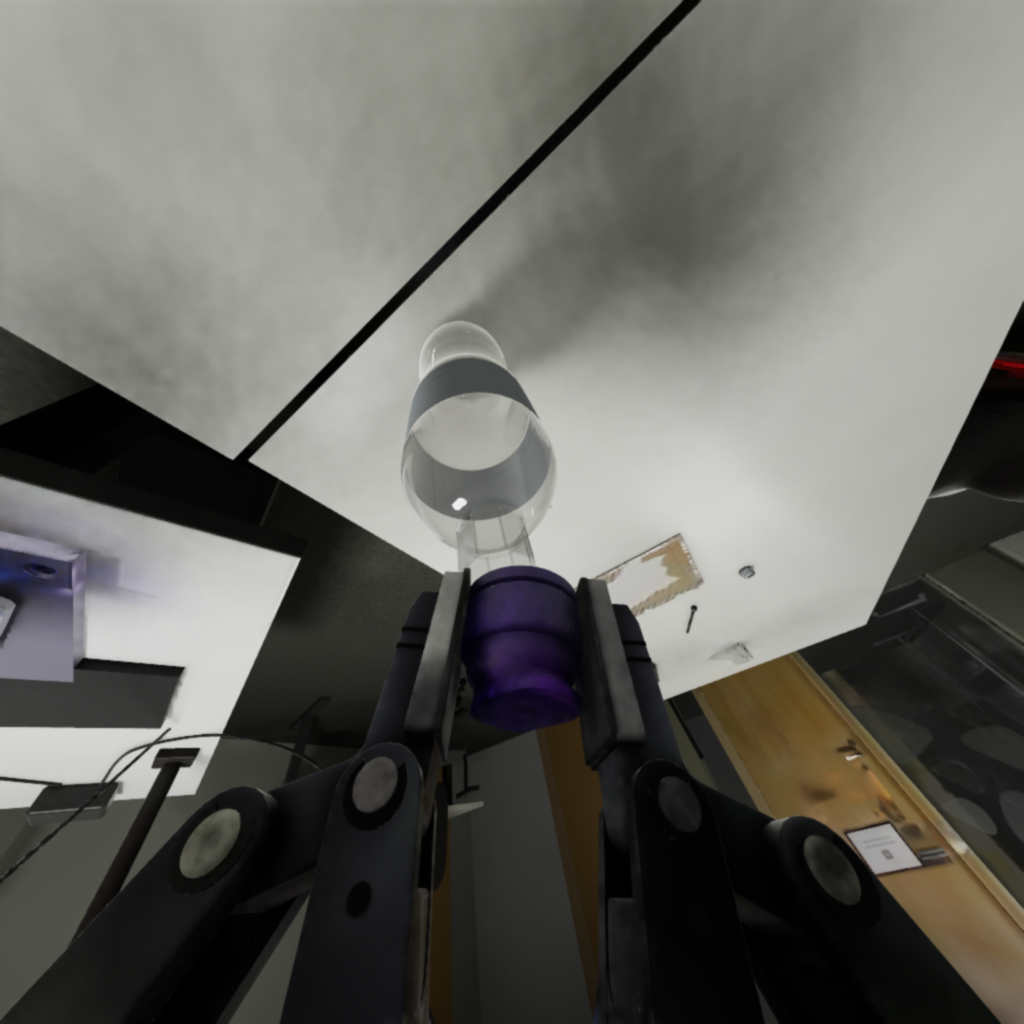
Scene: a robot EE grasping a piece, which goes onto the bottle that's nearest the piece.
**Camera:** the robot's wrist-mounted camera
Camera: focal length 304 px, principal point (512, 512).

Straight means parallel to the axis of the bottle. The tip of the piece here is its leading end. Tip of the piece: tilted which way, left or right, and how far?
11° to the right
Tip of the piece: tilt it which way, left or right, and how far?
11° to the left
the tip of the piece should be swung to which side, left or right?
left
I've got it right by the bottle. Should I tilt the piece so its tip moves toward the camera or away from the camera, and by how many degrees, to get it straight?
Tip toward the camera, 6°
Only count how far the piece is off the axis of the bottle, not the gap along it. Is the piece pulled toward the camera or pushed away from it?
pulled
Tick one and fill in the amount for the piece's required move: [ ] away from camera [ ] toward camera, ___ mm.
Away from camera, 4.7 mm
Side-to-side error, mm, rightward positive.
4.8 mm
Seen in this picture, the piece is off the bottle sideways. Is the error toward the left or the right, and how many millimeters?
Toward the right, 4.8 mm
